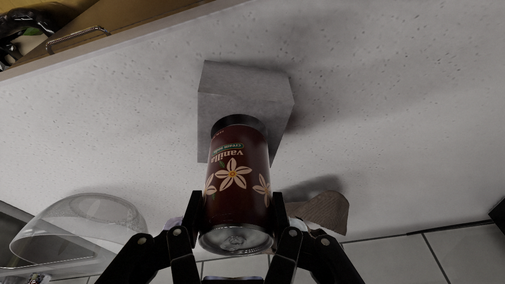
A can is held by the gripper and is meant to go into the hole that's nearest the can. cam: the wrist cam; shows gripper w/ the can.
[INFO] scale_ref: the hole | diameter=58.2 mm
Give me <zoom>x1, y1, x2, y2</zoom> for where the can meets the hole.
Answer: <zoom>130, 90, 320, 280</zoom>
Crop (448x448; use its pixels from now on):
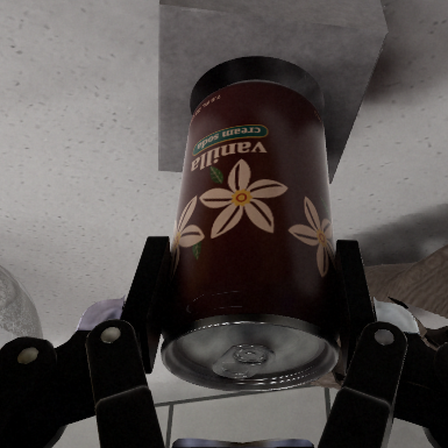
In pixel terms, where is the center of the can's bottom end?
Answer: (257, 118)
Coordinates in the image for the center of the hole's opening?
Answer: (257, 107)
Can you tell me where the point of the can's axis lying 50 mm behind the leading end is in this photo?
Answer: (254, 213)
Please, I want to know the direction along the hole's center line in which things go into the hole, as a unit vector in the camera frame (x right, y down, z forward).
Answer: [-0.04, -0.73, 0.69]
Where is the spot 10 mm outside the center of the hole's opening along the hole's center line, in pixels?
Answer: (257, 124)
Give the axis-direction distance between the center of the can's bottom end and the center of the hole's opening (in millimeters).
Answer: 2.3 mm
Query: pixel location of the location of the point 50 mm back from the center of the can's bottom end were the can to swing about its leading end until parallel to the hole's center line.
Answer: (257, 214)
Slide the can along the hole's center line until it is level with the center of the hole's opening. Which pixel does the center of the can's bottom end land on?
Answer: (257, 114)
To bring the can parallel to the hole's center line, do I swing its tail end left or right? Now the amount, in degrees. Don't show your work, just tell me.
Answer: right, 1 degree
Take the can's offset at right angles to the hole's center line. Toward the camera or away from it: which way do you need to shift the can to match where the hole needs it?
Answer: Toward
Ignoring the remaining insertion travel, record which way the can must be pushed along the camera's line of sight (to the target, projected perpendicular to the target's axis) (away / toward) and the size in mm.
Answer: Toward, 4.4 mm
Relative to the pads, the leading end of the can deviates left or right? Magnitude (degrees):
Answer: 0 degrees
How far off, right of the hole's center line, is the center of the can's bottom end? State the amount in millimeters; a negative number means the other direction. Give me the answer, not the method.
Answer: 0.1
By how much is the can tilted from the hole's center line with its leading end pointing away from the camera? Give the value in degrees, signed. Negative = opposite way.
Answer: 1
